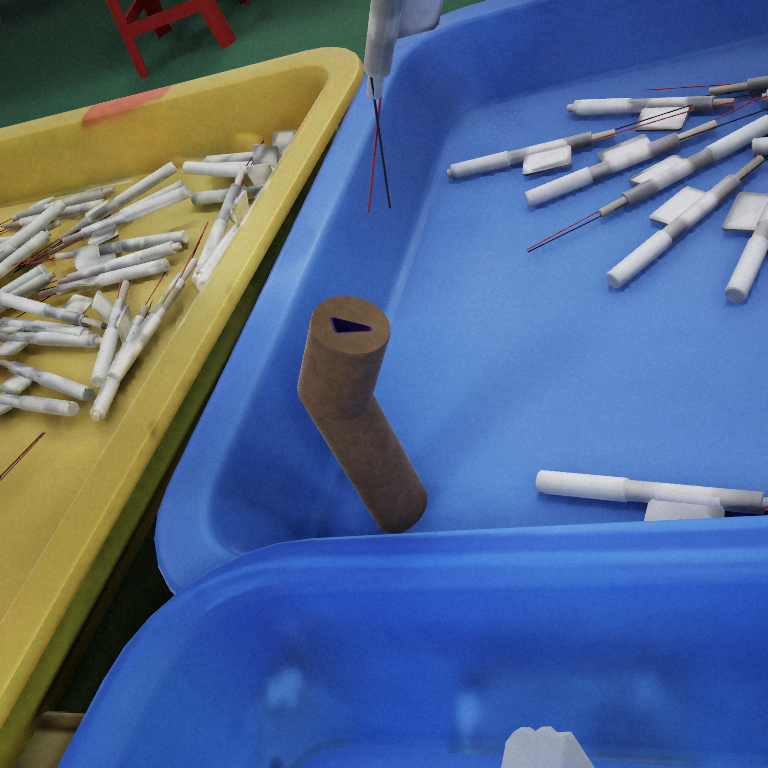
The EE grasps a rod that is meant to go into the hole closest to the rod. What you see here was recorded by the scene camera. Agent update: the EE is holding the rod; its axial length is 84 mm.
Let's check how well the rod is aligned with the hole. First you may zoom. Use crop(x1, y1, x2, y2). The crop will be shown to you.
crop(180, 30, 560, 410)
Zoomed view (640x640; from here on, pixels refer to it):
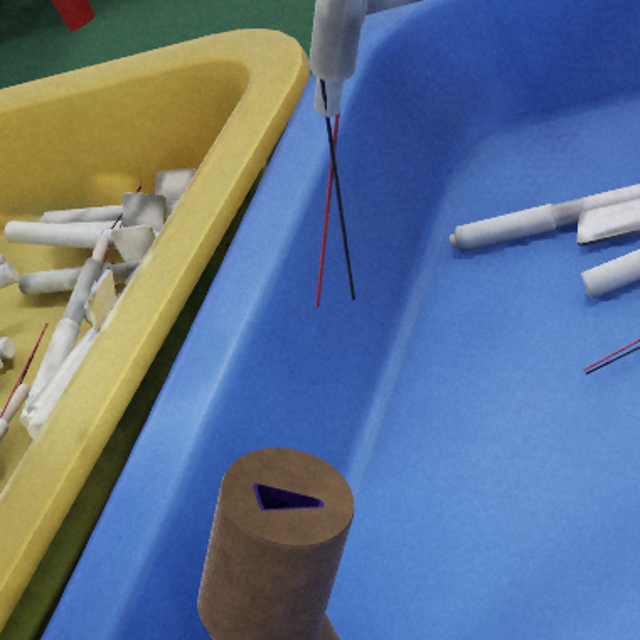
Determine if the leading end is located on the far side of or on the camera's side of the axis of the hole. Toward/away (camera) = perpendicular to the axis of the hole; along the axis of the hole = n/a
far side
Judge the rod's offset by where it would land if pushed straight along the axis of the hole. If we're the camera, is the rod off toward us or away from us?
away from us
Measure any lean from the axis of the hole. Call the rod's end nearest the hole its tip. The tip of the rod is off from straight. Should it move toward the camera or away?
toward
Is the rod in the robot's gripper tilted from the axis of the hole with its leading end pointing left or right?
right
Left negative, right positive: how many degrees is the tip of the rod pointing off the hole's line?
3°
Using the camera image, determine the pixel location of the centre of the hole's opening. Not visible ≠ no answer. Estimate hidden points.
(288, 495)
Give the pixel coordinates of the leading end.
(335, 303)
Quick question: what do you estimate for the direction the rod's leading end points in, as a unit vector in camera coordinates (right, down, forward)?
[-0.10, 0.50, 0.86]
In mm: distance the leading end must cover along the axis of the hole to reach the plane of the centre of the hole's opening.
26.7 mm
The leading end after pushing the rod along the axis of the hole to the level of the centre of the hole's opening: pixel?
(292, 478)
